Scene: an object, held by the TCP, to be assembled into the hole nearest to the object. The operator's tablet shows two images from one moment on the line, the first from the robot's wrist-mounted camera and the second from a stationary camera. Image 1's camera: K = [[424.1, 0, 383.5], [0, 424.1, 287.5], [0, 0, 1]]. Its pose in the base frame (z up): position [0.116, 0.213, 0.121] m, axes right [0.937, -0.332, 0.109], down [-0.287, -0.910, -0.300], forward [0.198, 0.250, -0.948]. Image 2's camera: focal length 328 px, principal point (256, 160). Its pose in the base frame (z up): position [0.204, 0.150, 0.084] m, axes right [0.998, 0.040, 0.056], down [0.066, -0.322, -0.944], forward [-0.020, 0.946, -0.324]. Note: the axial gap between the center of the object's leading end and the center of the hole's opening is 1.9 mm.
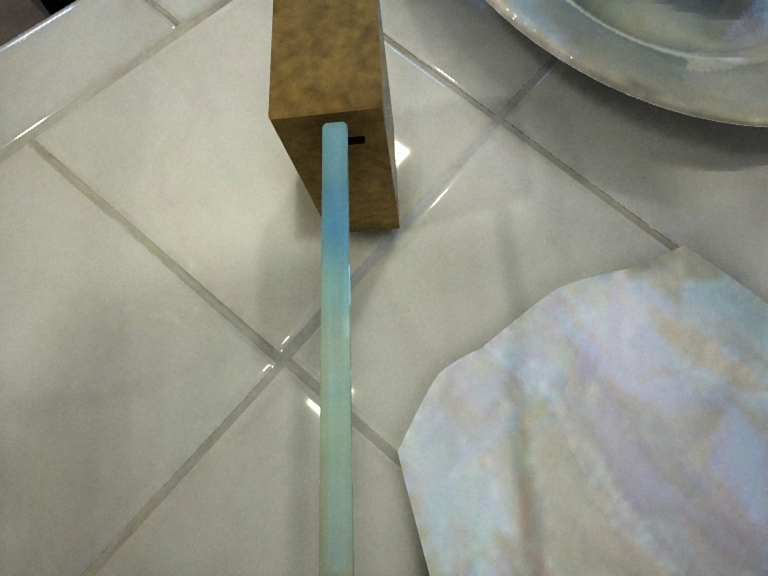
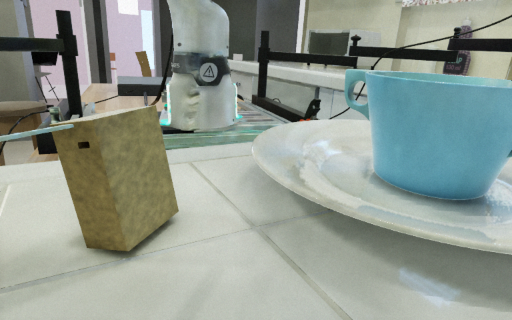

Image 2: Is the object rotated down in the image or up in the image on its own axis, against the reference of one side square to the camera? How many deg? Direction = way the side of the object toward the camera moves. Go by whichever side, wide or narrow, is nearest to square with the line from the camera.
5° down
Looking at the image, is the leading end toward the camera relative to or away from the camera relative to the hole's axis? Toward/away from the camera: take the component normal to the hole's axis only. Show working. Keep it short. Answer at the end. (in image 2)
Image 2: leading end at (69, 125), hole at (83, 145)
Image 1: leading end at (335, 124), hole at (351, 140)
Let g be the gap along the axis, d the offset away from image 2's camera, and s the offset downward in image 2
s ≈ -8.1 mm
In image 2 it looks 1.8 mm out along the axis: 0.76 g + 0.65 d + 0.03 s = 1.8
In image 1 it looks -3.1 mm across the axis (right is positive): -0.96 d + 0.28 s = -3.1
Solving: g = 1.9 mm, d = 0.9 mm
Answer: away
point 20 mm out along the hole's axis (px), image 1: (354, 228)
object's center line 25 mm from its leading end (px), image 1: (335, 245)
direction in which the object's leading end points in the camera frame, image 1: [-0.04, -0.95, 0.31]
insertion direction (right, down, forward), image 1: [-0.05, -0.95, 0.30]
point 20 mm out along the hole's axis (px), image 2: (33, 160)
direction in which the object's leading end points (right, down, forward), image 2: [0.34, -0.28, 0.90]
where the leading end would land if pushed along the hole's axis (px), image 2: (74, 124)
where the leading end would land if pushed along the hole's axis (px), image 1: (334, 116)
